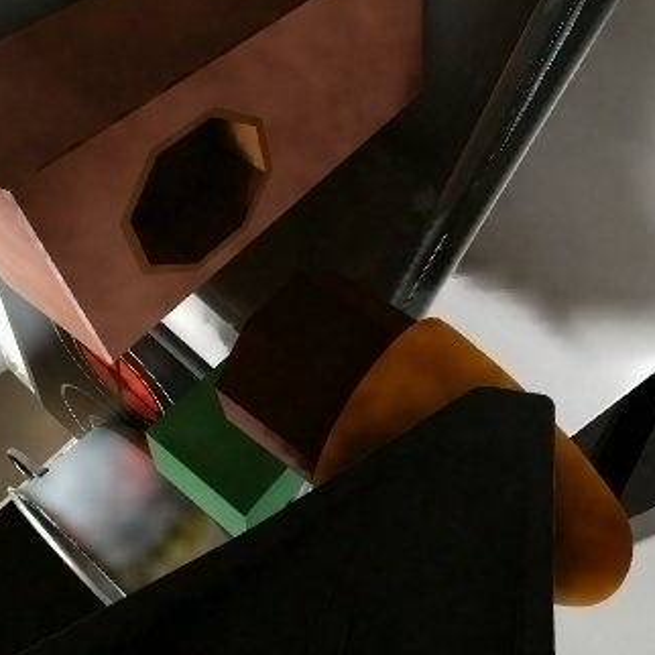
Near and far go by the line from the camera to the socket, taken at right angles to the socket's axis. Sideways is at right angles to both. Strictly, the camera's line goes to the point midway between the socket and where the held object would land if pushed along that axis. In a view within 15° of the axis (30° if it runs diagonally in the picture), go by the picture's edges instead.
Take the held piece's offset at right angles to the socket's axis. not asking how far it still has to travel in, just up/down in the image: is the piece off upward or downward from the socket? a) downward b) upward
a
